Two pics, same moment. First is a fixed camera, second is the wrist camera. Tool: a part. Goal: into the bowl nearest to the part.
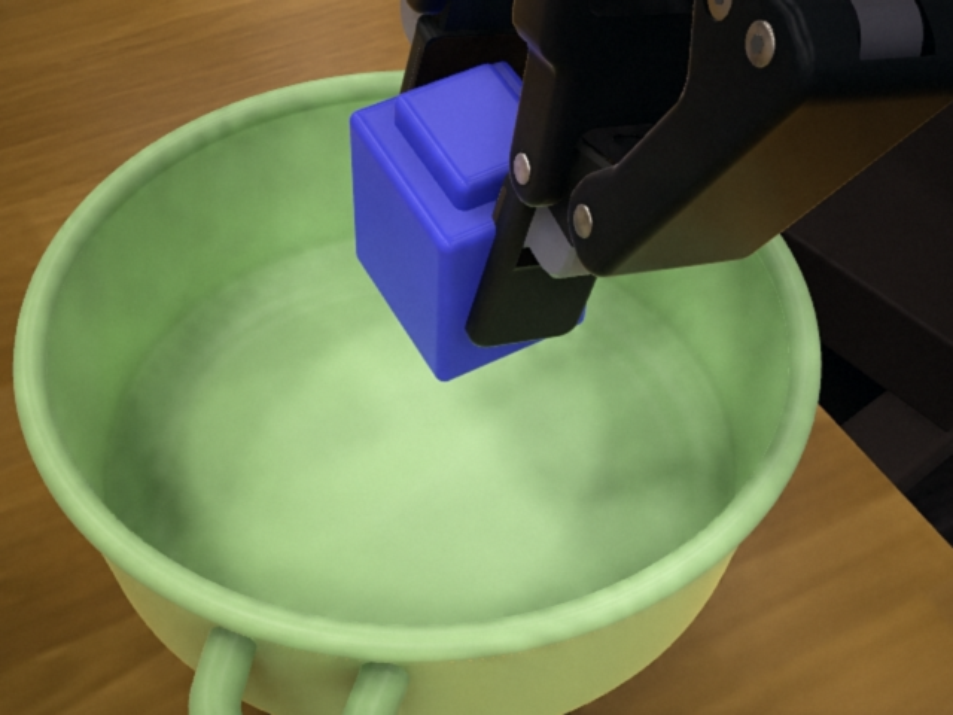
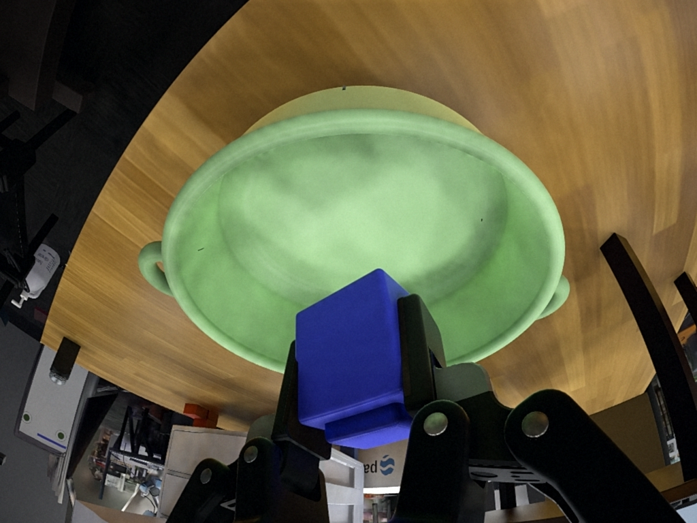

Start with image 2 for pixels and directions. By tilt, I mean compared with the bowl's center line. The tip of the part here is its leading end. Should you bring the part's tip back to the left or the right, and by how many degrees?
The right, 7°
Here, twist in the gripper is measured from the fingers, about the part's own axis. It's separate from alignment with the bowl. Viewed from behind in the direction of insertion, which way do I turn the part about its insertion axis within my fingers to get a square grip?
Clockwise
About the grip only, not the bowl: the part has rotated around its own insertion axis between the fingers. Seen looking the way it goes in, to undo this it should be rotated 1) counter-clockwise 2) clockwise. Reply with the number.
2
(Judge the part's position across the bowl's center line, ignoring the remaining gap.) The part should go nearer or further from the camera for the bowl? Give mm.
Further, 9.4 mm.
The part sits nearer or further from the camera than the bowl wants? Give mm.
Nearer, 9.4 mm.
